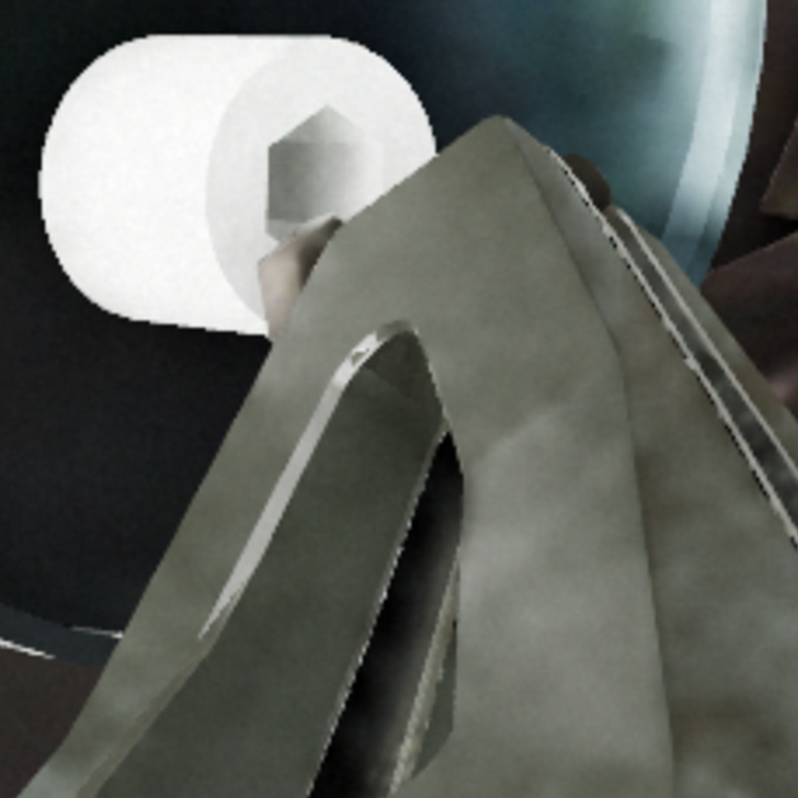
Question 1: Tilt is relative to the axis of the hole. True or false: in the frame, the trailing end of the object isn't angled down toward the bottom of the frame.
True

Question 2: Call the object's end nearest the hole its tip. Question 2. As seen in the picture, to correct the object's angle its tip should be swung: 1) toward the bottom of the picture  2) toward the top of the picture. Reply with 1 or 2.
2

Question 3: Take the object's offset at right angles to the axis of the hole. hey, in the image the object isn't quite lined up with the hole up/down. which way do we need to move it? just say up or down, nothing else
up

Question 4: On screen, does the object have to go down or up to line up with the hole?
Up

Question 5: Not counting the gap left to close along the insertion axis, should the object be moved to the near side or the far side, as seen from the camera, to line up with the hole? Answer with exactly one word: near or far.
far

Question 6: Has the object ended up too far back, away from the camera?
No
